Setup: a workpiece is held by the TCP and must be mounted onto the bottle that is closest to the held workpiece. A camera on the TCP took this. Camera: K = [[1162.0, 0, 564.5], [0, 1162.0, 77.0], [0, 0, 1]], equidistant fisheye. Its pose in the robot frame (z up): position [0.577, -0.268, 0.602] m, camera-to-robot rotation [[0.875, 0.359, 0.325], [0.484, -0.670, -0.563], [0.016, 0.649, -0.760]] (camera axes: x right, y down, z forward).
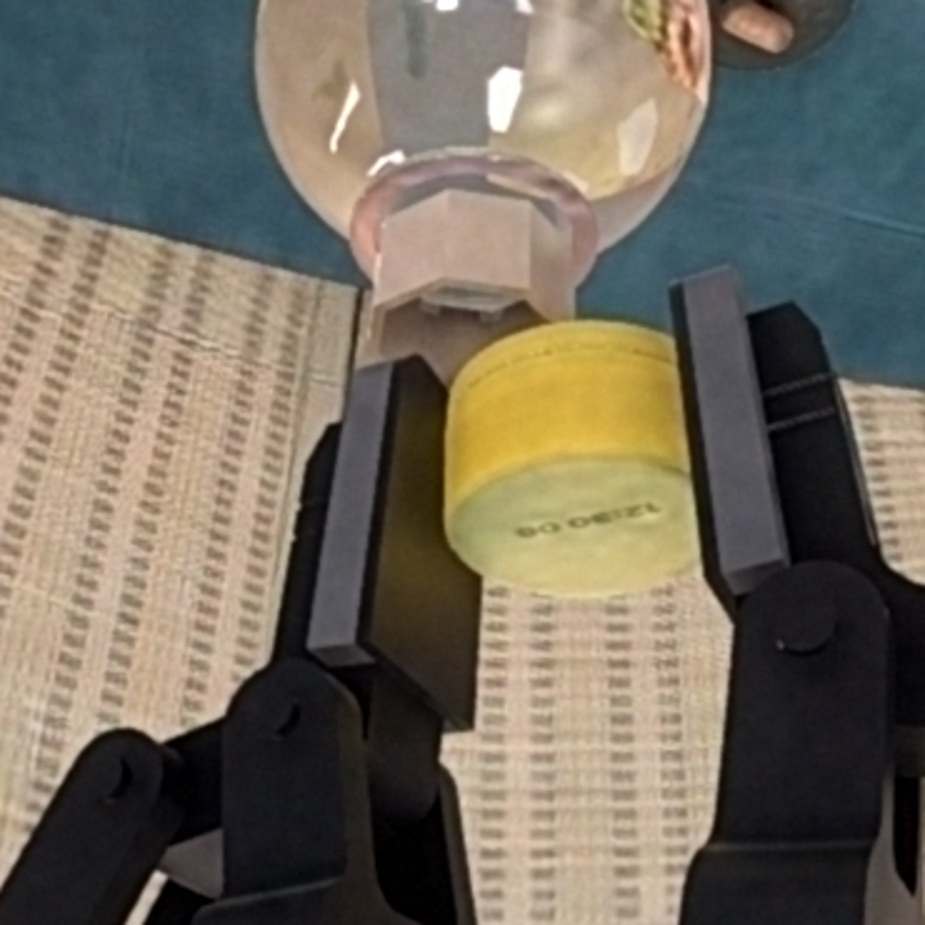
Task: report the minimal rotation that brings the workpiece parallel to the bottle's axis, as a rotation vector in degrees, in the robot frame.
[3, 1, 0]

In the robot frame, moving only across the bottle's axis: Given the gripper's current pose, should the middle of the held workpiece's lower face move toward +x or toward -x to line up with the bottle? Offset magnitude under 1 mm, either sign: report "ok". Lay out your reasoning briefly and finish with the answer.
Move to the right ≈ -13.2 mm, along [0.89, 0.46, 0.00]
Move further from the camera ≈ 0.3 mm, along [0.46, -0.89, 0.00]
x: -13.2 × 0.89 + 0.3 × 0.46 = -11.6 mm
Final answer: -x

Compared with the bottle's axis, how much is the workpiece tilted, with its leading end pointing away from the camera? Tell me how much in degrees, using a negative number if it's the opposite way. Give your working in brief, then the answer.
Leading end at (583, 406)
10 mm back along its center line: (587, 480)
If it were straight, that would be at (586, 483)
The difference has a component of 2.7 px nearer to the camera
At about 4.56 px/mm, that's 2.7 / 4.56 = 0.6 mm
Its rear end leans asin(0.6 / 10) = 3° that way, so its leading end points further from the camera
Final answer: 3

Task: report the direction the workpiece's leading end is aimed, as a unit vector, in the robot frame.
[0.02, -0.06, -1.00]

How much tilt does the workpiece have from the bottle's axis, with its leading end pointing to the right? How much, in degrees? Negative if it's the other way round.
-1
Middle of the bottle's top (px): (468, 344)
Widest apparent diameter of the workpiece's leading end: 269 px
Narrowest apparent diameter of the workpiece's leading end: 159 px
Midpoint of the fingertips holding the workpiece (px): (572, 412)
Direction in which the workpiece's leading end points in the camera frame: [-0.03, -0.60, 0.80]
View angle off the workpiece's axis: 53°
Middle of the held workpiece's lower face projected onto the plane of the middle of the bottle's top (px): (581, 343)
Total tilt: 3°
